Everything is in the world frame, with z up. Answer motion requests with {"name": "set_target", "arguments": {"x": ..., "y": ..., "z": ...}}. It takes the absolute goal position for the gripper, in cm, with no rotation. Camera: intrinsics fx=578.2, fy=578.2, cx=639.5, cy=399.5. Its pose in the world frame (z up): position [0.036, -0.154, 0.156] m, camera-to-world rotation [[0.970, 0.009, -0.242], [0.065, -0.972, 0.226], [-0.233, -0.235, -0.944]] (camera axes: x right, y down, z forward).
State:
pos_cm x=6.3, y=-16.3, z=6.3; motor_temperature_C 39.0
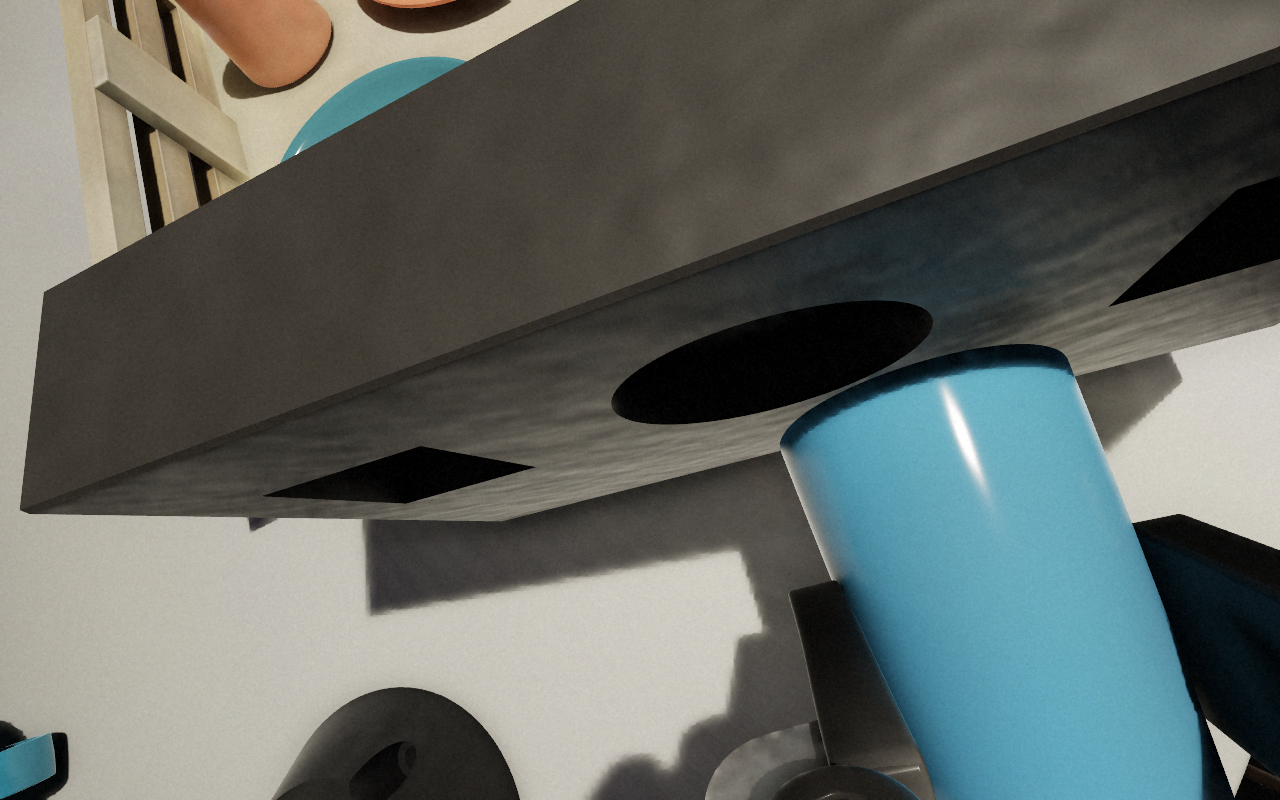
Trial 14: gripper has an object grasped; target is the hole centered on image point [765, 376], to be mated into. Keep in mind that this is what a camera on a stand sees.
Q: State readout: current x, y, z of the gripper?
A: x=6.3, y=-16.3, z=6.3
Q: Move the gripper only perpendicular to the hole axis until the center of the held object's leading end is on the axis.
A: {"name": "set_target", "arguments": {"x": 4.3, "y": -16.8, "z": 8.1}}
